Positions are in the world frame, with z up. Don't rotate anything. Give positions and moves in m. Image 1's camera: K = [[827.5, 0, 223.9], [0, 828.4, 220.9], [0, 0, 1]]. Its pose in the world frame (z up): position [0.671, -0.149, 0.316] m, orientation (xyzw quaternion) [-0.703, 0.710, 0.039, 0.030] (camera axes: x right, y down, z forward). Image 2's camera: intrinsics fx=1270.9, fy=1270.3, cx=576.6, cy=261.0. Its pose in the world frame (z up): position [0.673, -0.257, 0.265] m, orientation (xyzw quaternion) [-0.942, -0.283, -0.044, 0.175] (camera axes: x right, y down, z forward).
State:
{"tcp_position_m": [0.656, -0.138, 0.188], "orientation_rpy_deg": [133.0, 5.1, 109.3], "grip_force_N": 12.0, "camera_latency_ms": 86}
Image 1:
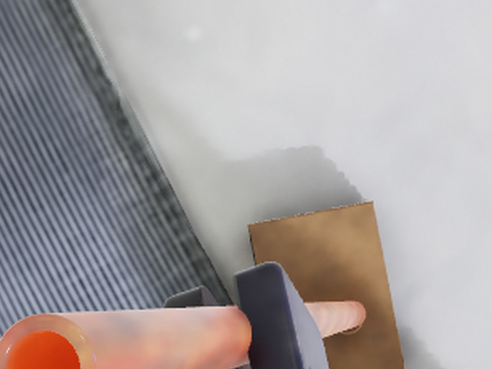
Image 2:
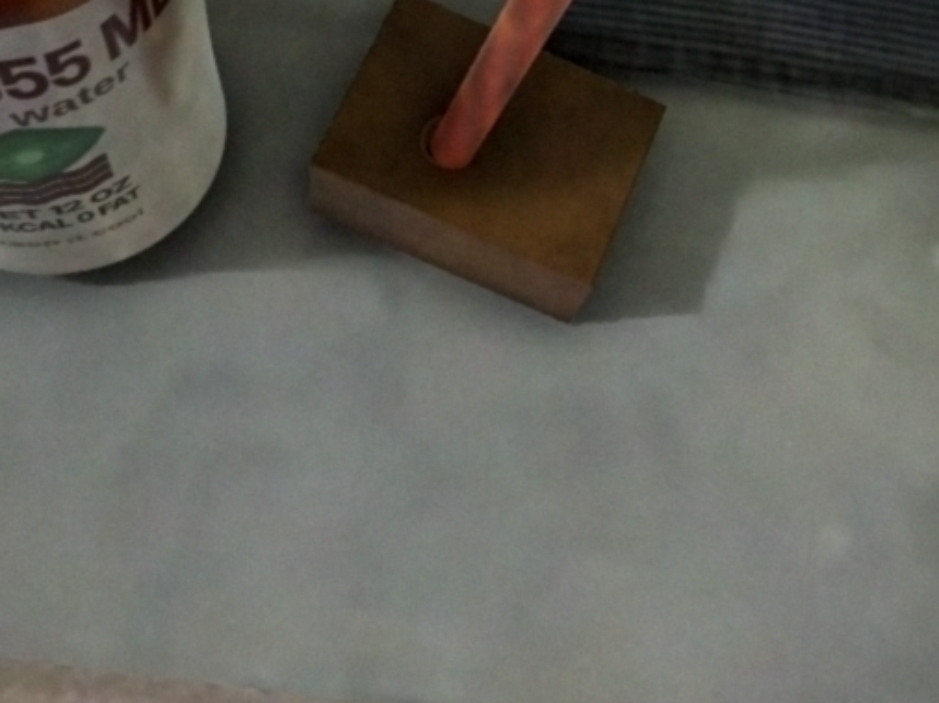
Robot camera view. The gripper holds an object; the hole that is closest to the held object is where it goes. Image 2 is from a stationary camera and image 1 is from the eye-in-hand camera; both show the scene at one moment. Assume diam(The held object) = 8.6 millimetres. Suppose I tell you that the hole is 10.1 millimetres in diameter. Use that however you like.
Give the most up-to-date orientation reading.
[133.0, 5.1, 109.3]
